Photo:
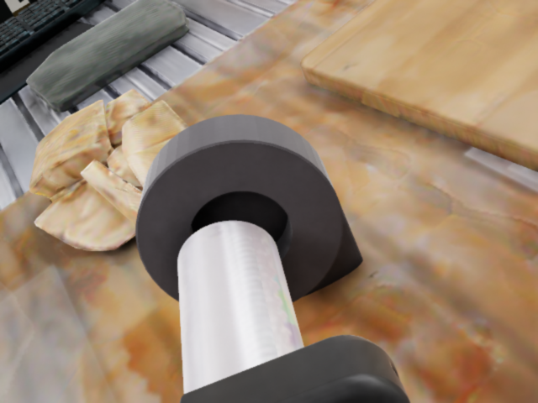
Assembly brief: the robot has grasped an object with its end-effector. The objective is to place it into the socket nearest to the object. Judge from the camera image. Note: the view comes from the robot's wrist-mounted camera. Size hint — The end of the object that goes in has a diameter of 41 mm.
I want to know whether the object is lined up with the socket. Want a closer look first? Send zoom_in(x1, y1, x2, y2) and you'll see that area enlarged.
zoom_in(110, 103, 410, 403)
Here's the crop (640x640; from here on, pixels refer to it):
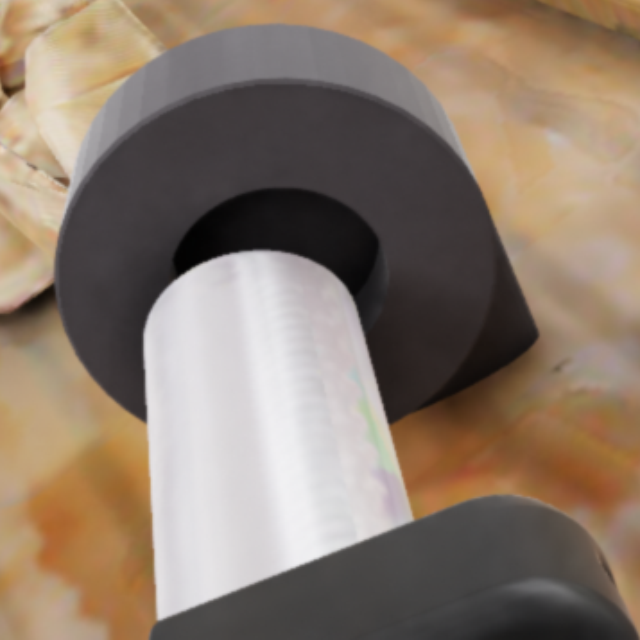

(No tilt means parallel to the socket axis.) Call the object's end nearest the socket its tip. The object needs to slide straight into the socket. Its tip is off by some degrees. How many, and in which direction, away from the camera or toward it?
8.0 degrees, toward the camera.

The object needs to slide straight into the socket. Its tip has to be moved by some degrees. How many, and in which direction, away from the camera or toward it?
8.0 degrees, away from the camera.

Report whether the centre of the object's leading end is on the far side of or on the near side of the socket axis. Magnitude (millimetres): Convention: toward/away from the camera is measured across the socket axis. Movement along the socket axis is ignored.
6 mm to the far side
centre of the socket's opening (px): (279, 284)
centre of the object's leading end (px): (251, 331)
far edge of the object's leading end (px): (257, 407)
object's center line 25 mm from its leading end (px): (266, 427)
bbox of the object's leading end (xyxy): [143, 247, 356, 408]
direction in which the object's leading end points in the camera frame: [-0.16, -0.59, 0.79]
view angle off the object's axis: 42.4°
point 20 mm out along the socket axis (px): (285, 344)
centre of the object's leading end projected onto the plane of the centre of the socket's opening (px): (250, 312)
